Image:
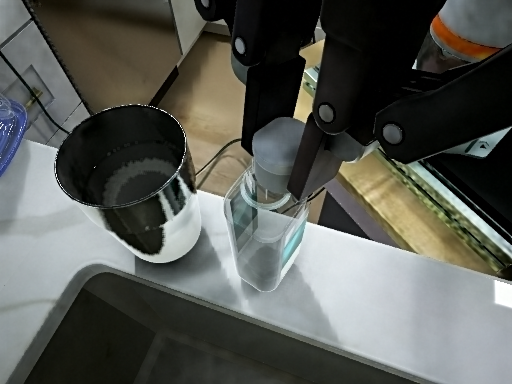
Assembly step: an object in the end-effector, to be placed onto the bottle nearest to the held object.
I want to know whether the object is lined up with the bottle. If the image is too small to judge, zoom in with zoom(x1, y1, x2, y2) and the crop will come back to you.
zoom(230, 120, 350, 240)
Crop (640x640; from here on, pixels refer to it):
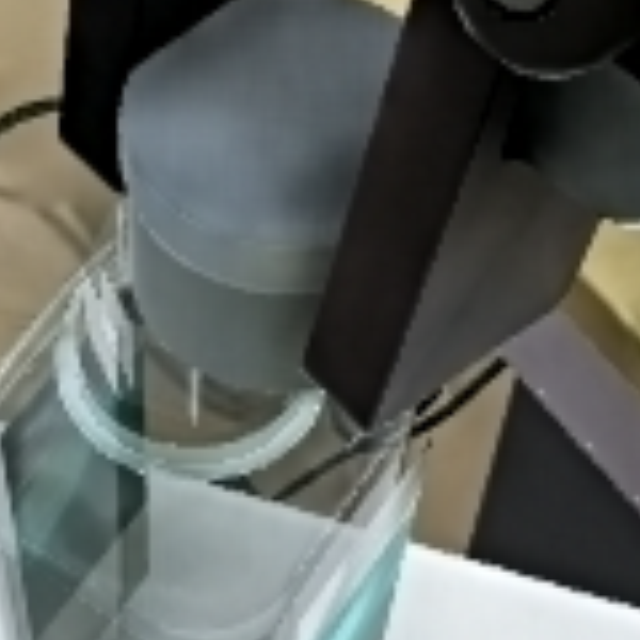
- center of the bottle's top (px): [195, 263]
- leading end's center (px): [278, 265]
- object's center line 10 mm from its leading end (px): [283, 186]
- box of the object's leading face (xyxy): [128, 146, 430, 395]
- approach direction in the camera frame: [0.02, 0.53, 0.85]
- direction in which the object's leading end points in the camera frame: [0.03, 0.51, 0.86]
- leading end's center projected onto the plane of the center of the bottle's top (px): [274, 310]
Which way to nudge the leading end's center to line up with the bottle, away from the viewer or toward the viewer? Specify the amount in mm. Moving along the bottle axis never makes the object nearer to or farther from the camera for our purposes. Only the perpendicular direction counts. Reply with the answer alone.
4 mm away
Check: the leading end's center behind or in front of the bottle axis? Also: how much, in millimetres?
4 mm in front
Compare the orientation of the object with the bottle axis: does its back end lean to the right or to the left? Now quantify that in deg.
1° left
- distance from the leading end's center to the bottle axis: 8 mm
